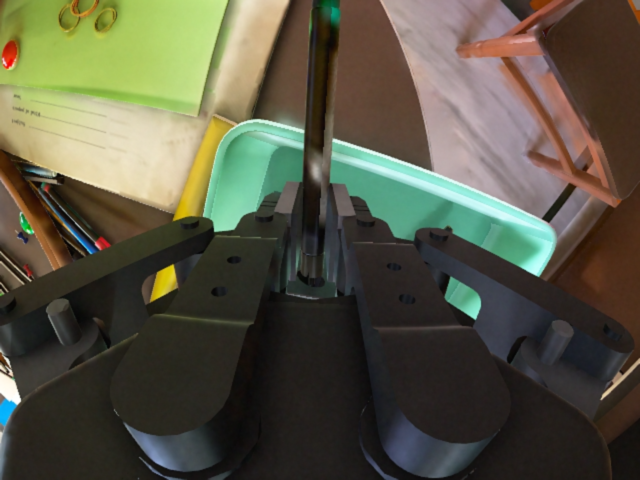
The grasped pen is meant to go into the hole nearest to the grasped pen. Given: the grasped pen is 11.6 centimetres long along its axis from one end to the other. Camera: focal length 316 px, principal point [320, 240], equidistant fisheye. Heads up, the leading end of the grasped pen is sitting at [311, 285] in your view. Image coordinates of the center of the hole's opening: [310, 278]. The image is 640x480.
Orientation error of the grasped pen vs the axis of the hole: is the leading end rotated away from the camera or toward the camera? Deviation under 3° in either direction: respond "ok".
Away

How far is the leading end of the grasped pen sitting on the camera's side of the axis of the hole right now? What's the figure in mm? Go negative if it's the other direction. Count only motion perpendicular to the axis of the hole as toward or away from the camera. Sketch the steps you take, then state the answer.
Leading end at [311, 285], hole at [310, 278]
Gap along the axis ≈ 0.8 mm
Pushed straight in, it lands at [310, 287]
Its miss has a component of 8.3 px toward the camera
Scale that way ≈ 1.21 px/mm
Offset = 8.3 / 1.21 = 6.9 mm
So: 6.9

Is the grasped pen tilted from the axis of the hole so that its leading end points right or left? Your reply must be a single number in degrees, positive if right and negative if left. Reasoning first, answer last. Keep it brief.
Leading end at [311, 285]
50 mm back along its center line: [316, 173]
If it were straight, that would be at [352, 179]
The difference has a component of 35.1 px left
At about 2.73 px/mm, that's 35.1 / 2.73 = 12.9 mm
Its rear end leans asin(12.9 / 50) = 15° that way, so its leading end points right
So: 15

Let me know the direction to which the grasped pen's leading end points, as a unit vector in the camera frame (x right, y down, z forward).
[-0.05, 0.88, 0.47]
